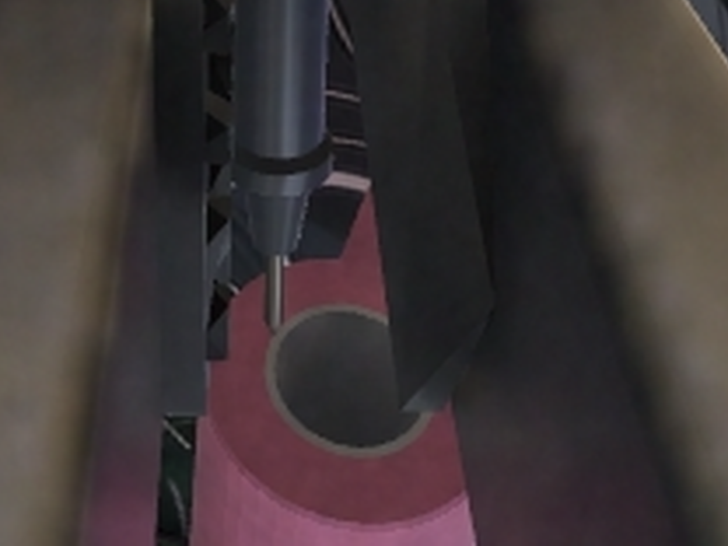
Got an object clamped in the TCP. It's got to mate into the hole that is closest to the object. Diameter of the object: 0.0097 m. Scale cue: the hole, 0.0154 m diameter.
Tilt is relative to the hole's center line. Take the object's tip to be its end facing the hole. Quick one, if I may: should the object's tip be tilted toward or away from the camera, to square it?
Away
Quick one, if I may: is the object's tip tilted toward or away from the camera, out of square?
Toward
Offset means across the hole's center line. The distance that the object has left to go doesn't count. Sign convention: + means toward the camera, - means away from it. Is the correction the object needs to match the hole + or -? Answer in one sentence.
The correction is -.
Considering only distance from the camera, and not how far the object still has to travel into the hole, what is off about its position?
It is too close to the camera
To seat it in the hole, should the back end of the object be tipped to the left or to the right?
right
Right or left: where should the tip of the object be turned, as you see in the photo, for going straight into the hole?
left
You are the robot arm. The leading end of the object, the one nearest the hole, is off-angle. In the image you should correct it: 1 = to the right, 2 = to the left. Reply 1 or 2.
2
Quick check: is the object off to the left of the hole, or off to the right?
It's off to the left.
